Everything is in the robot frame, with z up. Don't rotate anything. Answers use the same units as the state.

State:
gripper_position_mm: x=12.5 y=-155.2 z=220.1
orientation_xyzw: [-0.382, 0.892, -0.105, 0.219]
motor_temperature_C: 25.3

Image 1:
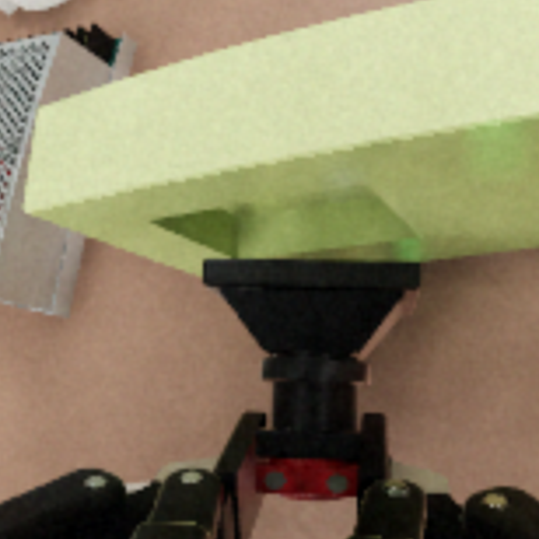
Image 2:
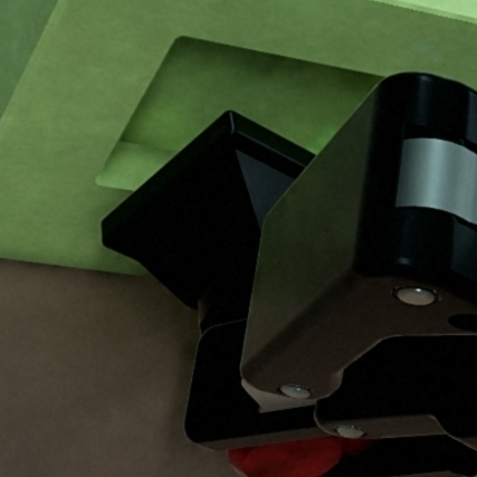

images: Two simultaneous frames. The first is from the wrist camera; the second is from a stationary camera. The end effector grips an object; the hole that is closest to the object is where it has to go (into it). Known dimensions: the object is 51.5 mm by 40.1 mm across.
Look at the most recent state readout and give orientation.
[-0.382, 0.892, -0.105, 0.219]
